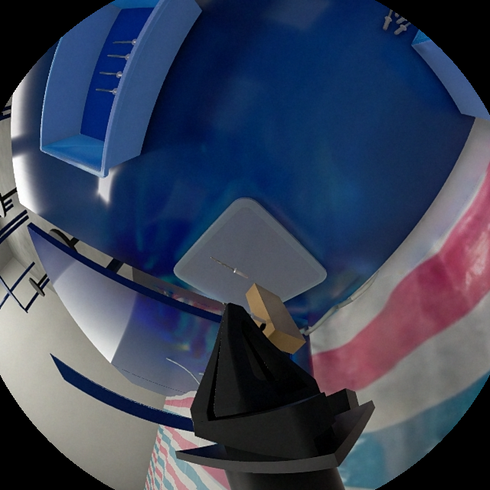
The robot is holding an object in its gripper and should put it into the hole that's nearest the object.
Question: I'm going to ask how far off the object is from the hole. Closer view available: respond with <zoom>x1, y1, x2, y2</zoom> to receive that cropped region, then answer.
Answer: <zoom>210, 280, 310, 380</zoom>
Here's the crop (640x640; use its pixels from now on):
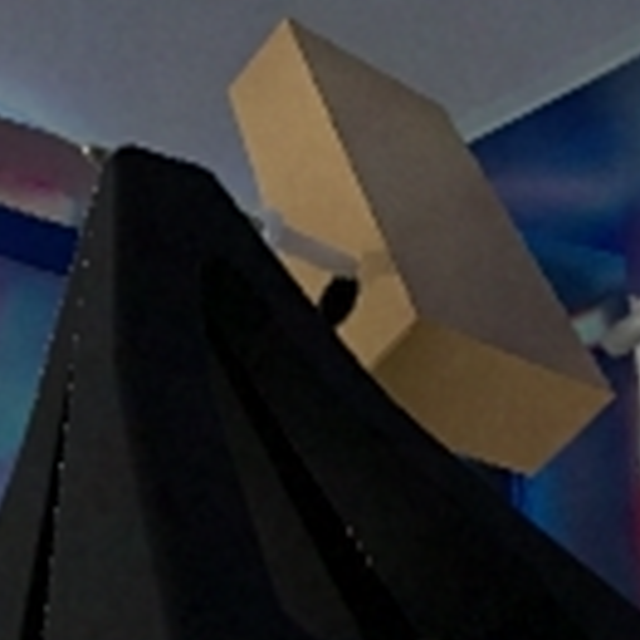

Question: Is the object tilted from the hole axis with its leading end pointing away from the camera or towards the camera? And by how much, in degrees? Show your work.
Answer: Leading end at [354, 269]
30 mm back along its center line: [192, 198]
If it were straight, that would be at [168, 180]
The difference has a component of 23.7 px towards the camera
At about 3.63 px/mm, that's 23.7 / 3.63 = 6.5 mm
Its rear end leans asin(6.5 / 30) = 13° that way, so its leading end points away from the camera
So: away, 13°

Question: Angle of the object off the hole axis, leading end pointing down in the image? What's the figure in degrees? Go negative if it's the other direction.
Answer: -1

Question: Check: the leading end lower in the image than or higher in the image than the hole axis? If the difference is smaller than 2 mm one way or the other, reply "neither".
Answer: higher

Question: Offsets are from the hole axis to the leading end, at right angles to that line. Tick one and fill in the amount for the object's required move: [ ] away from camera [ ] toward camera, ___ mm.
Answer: Away from camera, 3.4 mm

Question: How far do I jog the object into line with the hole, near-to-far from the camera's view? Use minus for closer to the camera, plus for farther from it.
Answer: +3.4 mm

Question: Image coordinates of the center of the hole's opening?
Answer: [338, 299]

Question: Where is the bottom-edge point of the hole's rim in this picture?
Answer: [326, 323]

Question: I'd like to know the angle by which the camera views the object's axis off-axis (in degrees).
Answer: 43°

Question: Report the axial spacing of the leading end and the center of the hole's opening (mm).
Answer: 2.0 mm

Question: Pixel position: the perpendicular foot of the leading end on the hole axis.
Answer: [327, 294]
